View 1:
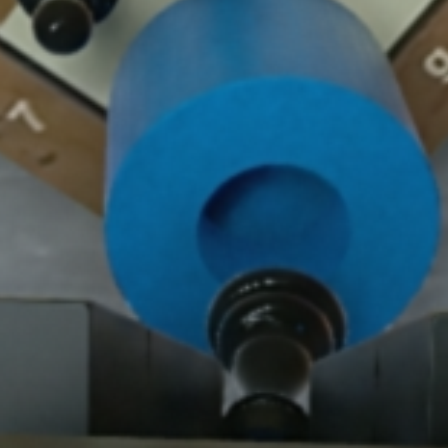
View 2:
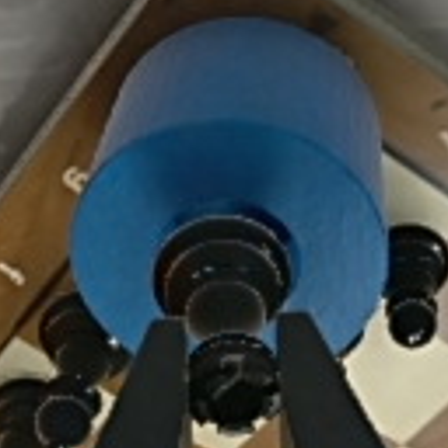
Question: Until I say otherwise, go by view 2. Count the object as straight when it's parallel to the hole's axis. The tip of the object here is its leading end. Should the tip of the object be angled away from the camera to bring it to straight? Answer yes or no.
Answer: no

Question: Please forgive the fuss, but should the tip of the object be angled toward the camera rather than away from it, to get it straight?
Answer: Yes

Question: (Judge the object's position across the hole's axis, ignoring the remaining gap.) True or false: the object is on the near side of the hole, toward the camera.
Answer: True

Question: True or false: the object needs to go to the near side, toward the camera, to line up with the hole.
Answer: False

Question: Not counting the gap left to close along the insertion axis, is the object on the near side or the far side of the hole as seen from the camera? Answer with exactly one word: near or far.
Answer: near

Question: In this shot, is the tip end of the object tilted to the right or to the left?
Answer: It's tilted to the left.

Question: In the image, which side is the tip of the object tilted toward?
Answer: Left
